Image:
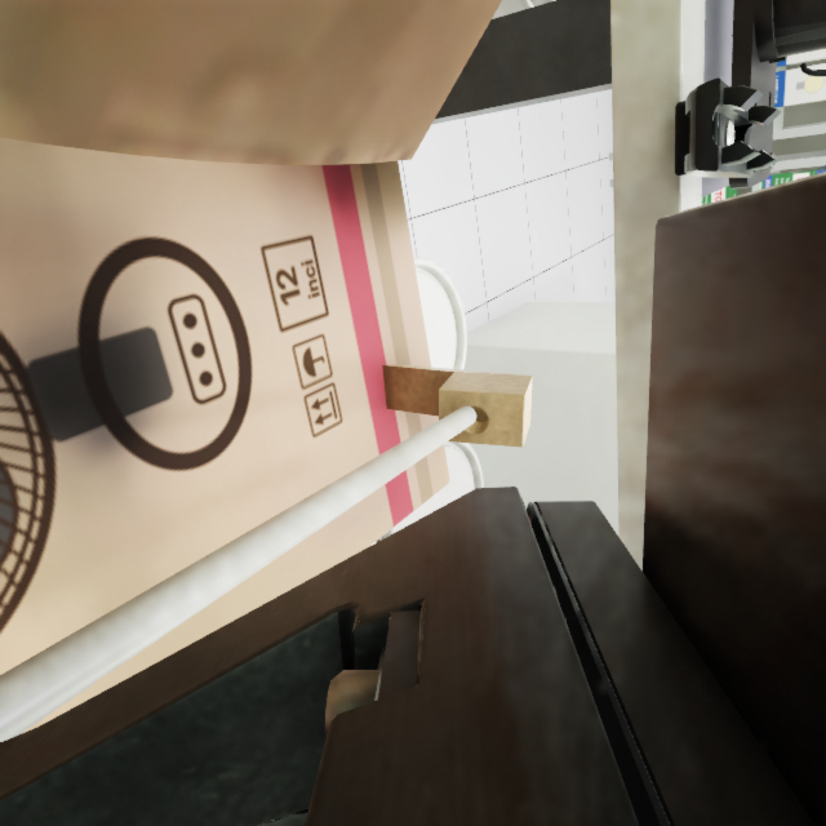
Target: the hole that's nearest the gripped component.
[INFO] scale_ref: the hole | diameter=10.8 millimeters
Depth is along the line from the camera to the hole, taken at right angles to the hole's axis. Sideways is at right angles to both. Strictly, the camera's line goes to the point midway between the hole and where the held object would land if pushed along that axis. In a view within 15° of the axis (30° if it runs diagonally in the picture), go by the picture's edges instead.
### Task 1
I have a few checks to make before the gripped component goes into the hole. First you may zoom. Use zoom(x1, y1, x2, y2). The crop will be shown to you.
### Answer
zoom(400, 350, 530, 480)
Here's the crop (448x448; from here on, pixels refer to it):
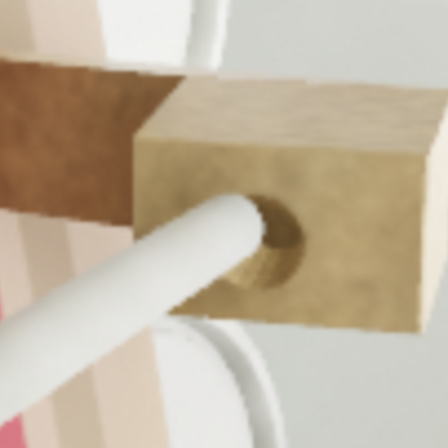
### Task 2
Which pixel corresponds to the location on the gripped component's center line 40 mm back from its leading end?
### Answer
(92, 313)
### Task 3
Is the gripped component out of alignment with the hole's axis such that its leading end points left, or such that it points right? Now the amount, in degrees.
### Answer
right, 9°
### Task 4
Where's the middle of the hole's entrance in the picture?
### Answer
(255, 243)
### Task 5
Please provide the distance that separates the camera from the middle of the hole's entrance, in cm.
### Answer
24.1 cm
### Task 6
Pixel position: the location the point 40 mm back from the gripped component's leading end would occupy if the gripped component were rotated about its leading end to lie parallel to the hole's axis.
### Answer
(148, 355)
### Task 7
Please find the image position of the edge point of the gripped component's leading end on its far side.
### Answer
(213, 254)
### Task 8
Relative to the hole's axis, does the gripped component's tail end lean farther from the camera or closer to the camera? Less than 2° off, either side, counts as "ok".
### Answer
ok
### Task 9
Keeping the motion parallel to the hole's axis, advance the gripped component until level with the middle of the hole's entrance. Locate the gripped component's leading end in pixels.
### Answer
(234, 220)
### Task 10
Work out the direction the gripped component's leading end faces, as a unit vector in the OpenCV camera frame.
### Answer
[0.39, -0.19, 0.90]
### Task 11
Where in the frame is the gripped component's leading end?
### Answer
(230, 226)
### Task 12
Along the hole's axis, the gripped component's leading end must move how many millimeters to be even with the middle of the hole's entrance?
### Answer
2.5 mm
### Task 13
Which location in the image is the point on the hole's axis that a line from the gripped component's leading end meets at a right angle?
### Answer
(251, 250)
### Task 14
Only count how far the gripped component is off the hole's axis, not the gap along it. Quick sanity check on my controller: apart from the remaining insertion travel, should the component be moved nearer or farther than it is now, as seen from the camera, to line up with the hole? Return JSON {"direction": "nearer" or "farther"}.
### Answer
{"direction": "farther"}
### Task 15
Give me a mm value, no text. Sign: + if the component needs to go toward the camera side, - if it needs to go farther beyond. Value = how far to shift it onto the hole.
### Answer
-1.0
